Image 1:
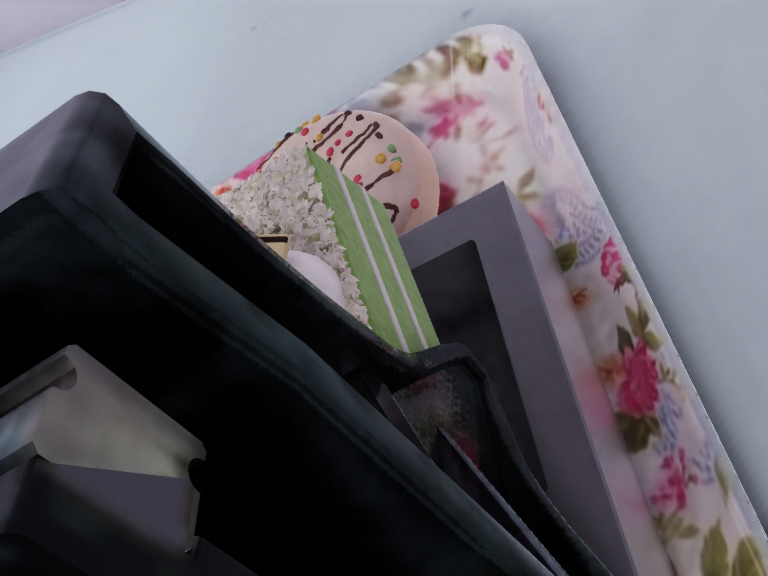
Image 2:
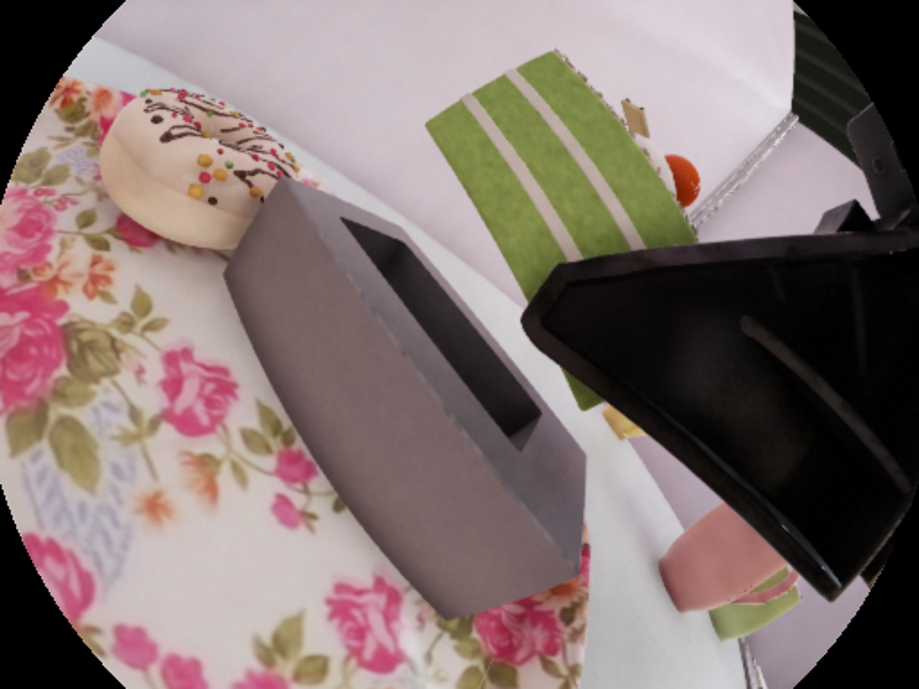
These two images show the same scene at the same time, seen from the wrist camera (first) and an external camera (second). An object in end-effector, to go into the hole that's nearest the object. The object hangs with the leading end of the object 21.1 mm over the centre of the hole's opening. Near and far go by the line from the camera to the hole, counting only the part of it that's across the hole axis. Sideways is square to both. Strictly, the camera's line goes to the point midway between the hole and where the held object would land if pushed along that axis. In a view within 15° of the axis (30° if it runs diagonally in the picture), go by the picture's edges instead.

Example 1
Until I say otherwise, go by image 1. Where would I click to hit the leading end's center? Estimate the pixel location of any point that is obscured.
(376, 357)
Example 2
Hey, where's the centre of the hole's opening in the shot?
(445, 378)
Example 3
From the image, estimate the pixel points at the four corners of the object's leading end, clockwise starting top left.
(281, 264), (384, 201), (492, 471), (367, 530)
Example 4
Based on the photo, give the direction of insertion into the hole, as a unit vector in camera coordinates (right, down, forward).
[0.53, 0.46, 0.72]
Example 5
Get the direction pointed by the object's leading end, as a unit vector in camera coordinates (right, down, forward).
[0.46, 0.27, 0.84]
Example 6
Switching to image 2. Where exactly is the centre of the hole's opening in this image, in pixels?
(447, 319)
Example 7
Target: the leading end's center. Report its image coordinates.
(512, 260)
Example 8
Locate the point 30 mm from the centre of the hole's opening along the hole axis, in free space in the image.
(541, 232)
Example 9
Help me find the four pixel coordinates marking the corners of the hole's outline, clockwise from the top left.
(337, 215), (404, 241), (542, 412), (521, 455)
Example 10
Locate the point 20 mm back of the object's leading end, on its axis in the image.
(595, 215)
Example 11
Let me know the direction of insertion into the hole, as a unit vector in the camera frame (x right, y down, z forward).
[-0.71, 0.63, 0.32]
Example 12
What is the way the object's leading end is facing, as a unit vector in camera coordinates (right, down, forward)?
[-0.83, 0.44, 0.34]
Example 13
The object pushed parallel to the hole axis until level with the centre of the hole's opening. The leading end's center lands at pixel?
(442, 325)
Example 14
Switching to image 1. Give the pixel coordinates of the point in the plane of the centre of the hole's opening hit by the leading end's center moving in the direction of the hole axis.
(426, 394)
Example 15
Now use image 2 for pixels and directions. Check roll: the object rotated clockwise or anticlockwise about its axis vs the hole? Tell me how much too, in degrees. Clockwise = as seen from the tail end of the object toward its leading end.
3° anticlockwise
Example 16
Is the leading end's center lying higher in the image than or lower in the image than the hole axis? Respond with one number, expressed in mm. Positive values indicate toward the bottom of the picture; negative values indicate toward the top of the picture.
+0.2
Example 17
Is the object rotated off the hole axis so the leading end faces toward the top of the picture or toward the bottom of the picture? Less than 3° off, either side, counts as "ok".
up
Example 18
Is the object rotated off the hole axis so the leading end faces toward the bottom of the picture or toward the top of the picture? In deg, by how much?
13° up
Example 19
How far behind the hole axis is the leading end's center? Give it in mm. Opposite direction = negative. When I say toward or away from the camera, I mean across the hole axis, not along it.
-5.7
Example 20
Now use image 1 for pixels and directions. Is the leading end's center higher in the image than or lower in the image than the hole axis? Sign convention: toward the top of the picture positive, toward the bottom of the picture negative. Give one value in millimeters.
-5.5
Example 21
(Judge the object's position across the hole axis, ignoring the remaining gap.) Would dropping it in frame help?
No
